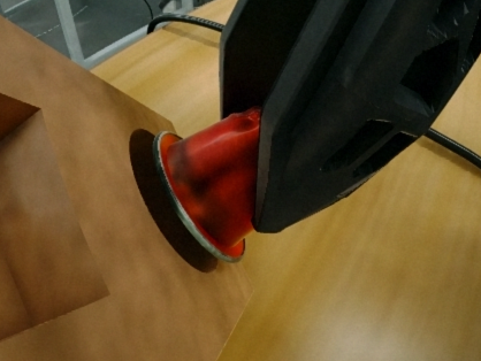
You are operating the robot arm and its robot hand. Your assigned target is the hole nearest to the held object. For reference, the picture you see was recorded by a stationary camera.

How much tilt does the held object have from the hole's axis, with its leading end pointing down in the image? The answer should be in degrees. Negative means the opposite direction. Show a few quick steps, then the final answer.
Leading end at [199, 197]
10 mm back along its center line: [233, 176]
If it were straight, that would be at [235, 178]
The difference has a component of 2.6 px up in the image
At about 4.15 px/mm, that's 2.6 / 4.15 = 0.6 mm
Its tail end leans asin(0.6 / 10) = 3° that way, so its leading end points down in the image
So: 3

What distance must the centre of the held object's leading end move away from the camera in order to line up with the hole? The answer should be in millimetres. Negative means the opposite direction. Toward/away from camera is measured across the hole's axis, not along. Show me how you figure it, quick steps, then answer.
Leading end at [199, 197], hole at [177, 198]
Gap along the axis ≈ 4.6 mm
Pushed straight in, it lands at [184, 205]
Its miss has a component of 3.1 px away from the camera
Scale that way ≈ 1.22 px/mm
Offset = 3.1 / 1.22 = 2.5 mm
So: -2.5

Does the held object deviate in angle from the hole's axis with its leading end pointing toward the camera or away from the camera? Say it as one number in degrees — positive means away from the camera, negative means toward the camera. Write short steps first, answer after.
If it were straight, the held object would be seen about 76° from end-on
It's seen about 71° from end-on
Its tail end leans 76 - 71 = 5° toward the camera, so its leading end points away from the camera
So: 5

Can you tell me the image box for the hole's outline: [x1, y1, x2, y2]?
[129, 128, 217, 273]

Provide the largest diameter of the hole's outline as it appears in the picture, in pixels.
161 px

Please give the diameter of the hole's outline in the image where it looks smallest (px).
51 px

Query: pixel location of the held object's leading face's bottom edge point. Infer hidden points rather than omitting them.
[239, 259]

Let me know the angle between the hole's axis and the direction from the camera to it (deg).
72°

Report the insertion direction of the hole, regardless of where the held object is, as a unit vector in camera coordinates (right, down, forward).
[-0.88, 0.47, 0.04]

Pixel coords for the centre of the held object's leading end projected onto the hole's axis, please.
[193, 190]
